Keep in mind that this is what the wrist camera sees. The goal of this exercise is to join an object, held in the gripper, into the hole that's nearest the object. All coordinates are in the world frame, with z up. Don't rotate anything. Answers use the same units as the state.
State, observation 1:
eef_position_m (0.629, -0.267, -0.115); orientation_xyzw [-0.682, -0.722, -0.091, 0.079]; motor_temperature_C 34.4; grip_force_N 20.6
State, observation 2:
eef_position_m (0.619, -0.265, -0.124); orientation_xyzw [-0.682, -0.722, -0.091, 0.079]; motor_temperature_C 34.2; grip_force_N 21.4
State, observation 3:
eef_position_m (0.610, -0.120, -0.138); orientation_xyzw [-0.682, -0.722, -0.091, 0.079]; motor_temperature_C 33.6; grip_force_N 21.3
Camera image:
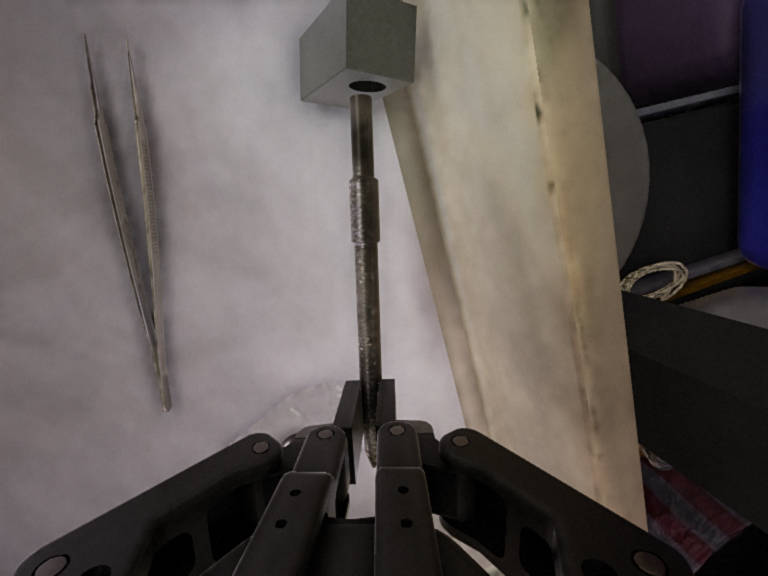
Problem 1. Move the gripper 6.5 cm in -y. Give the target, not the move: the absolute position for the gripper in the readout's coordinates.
(0.610, -0.185, -0.138)
